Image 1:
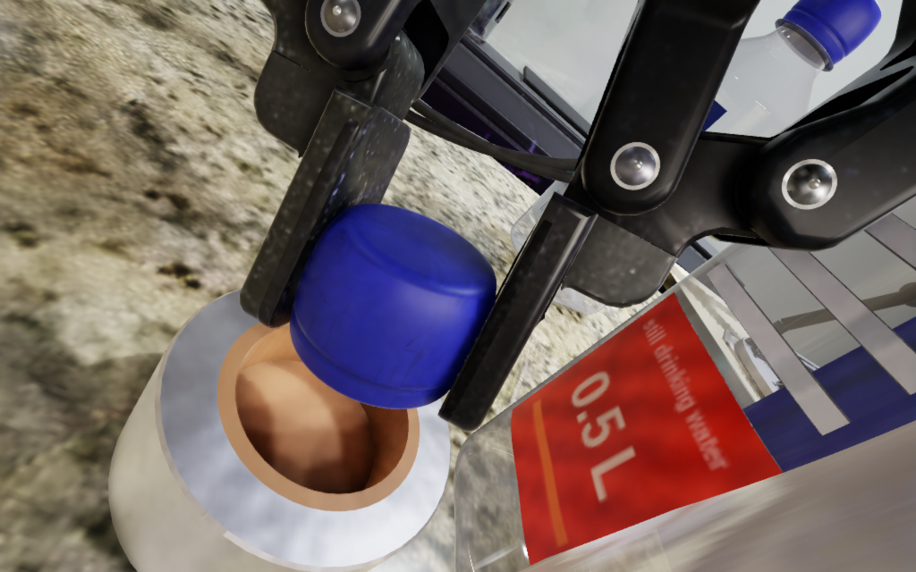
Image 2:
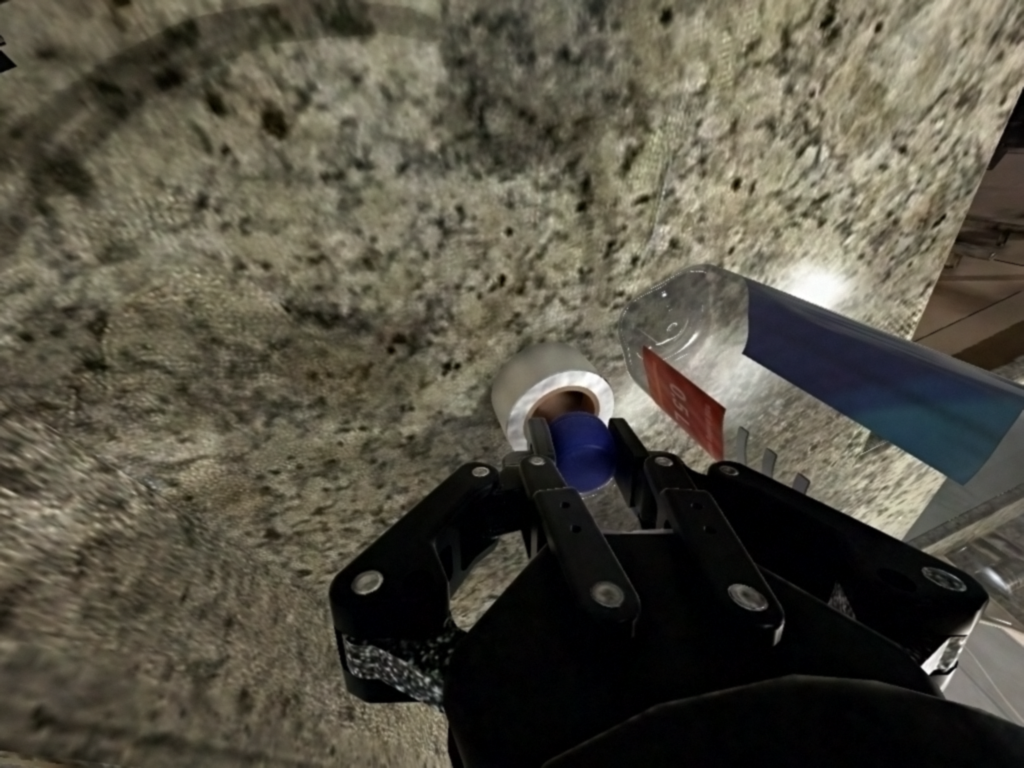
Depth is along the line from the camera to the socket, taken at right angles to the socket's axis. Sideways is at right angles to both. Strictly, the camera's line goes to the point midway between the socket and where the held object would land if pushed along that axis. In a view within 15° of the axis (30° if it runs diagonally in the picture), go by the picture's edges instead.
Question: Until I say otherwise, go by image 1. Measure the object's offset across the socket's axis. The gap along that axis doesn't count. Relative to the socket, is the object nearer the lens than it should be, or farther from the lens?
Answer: Farther

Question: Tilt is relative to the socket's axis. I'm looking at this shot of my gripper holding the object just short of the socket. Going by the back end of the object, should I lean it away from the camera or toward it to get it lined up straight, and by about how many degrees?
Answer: Toward the camera, 4°

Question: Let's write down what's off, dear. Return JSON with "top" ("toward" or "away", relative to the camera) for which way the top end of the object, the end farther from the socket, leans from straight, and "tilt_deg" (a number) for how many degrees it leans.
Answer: {"top": "away", "tilt_deg": 4}

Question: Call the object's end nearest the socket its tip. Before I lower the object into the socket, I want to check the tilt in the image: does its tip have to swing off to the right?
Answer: No
